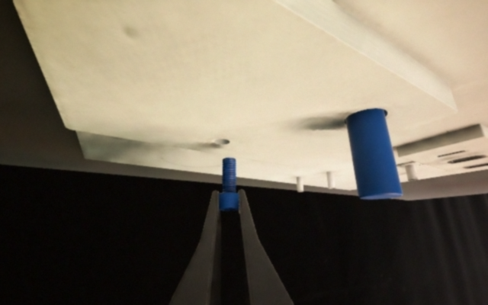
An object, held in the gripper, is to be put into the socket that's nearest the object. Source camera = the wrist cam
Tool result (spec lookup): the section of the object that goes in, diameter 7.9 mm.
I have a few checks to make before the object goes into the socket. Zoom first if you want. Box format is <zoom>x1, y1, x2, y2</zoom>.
<zoom>170, 120, 270, 220</zoom>
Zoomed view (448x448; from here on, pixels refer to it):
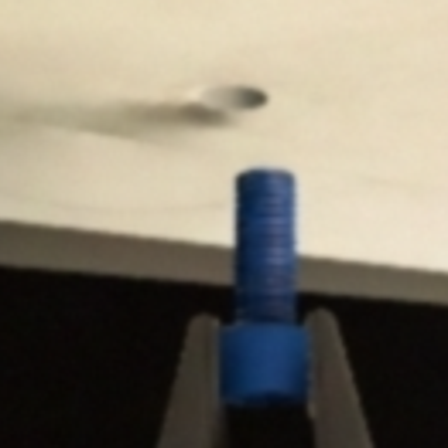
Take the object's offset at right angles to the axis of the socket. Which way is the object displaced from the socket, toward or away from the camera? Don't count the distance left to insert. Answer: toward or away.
away
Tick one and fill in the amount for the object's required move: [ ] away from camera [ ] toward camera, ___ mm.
Toward camera, 2.2 mm
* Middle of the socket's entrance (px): (233, 99)
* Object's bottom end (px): (266, 178)
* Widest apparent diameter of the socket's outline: 69 px
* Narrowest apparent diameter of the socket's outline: 25 px
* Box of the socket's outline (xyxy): [198, 86, 267, 111]
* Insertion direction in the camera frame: [0.00, -0.95, 0.32]
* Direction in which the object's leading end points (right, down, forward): [-0.02, -0.93, 0.36]
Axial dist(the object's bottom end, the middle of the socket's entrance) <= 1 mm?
No
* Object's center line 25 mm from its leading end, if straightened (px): (262, 376)
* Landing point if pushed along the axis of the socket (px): (267, 106)
